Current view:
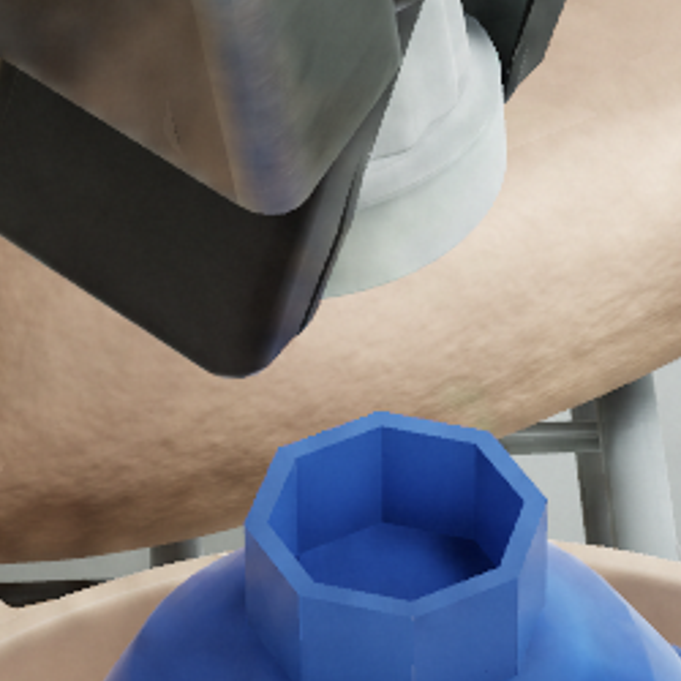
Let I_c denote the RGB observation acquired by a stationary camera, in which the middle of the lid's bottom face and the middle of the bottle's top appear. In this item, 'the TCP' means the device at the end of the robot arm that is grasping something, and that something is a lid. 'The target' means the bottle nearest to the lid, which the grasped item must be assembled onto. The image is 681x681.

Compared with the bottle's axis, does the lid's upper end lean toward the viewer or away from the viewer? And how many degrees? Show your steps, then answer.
If it were straight, the lid would be seen about 52° from end-on
It's seen about 51° from end-on
Its upper end leans 52 - 51 = 1° toward the viewer, so its bottom points away from the viewer
Answer: 1 deg toward

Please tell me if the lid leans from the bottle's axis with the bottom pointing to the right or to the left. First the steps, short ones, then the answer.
Bottom at (312, 174)
10 mm back along its center line: (291, 47)
If it were straight, that would be at (309, 44)
The difference has a component of 18.4 px to the left
At about 16.53 px/mm, that's 18.4 / 16.53 = 1.1 mm
Its upper end leans asin(1.1 / 10) = 6° that way, so its bottom points to the right
Answer: Right
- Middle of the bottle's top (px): (397, 511)
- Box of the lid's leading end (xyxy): [116, 50, 507, 306]
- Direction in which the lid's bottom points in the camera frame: [0.12, 0.81, 0.58]
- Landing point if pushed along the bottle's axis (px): (319, 512)
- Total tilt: 6 deg
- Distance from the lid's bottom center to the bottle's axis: 5.1 mm
